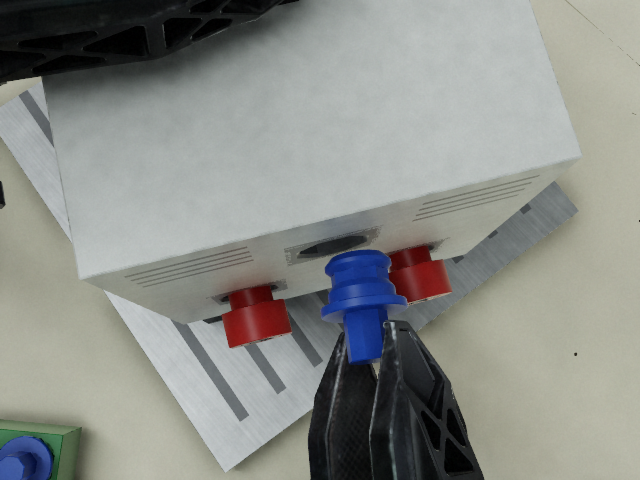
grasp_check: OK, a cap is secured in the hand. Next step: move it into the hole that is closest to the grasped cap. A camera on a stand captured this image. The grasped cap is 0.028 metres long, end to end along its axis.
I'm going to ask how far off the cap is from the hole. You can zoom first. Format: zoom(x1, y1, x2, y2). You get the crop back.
zoom(230, 170, 470, 410)
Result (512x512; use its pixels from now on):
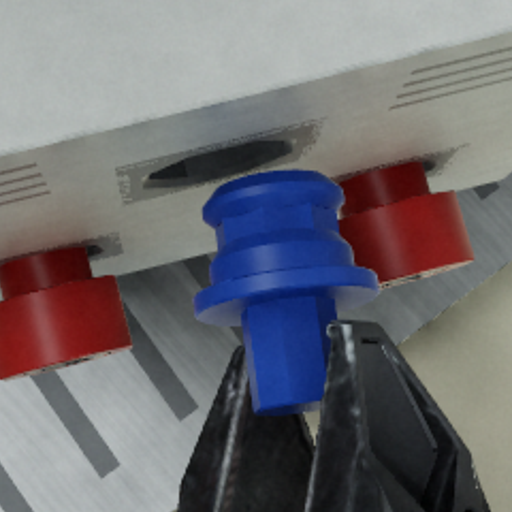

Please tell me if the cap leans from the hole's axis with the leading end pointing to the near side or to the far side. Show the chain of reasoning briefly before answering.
If it were straight, the cap would be seen about 81° from end-on
It's seen about 75° from end-on
Its rear end leans 81 - 75 = 6° to the near side, so its leading end points to the far side
So: far side

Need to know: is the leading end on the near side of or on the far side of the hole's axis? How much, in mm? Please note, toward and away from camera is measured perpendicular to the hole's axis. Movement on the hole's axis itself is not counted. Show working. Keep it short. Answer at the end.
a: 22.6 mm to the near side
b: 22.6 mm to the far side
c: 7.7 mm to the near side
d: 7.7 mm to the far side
Leading end at [270, 186], hole at [217, 162]
Gap along the axis ≈ 6.1 mm
Pushed straight in, it lands at [258, 140]
Its miss has a component of 10.7 px to the near side
Scale that way ≈ 1.39 px/mm
Offset = 10.7 / 1.39 = 7.7 mm
So: c

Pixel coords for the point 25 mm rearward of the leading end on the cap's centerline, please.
[298, 383]

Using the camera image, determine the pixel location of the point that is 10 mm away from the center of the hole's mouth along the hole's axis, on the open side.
[236, 235]

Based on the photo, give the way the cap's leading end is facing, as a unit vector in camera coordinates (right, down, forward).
[-0.12, -0.95, 0.29]
